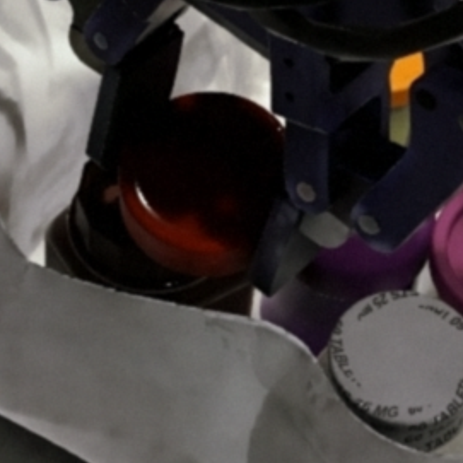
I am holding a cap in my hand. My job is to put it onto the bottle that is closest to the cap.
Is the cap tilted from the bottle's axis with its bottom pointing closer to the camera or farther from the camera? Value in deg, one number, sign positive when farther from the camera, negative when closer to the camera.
+10
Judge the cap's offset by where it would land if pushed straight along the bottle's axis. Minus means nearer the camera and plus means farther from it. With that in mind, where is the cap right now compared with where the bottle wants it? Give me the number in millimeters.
-5.1 mm
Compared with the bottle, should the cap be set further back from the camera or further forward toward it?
Further back
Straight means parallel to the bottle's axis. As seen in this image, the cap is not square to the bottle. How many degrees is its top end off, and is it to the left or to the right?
4 degrees, to the left
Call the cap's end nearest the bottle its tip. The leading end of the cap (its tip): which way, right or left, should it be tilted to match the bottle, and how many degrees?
Left, 4°
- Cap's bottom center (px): [210, 195]
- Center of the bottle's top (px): [153, 191]
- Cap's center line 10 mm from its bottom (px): [209, 176]
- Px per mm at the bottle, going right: 4.1
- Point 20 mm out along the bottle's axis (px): [156, 142]
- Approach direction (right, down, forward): [-0.08, 0.63, 0.77]
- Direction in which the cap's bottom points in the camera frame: [-0.01, 0.50, 0.87]
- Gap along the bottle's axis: 7.1 mm
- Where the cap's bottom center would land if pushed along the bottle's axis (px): [208, 212]
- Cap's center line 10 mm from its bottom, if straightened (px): [212, 170]
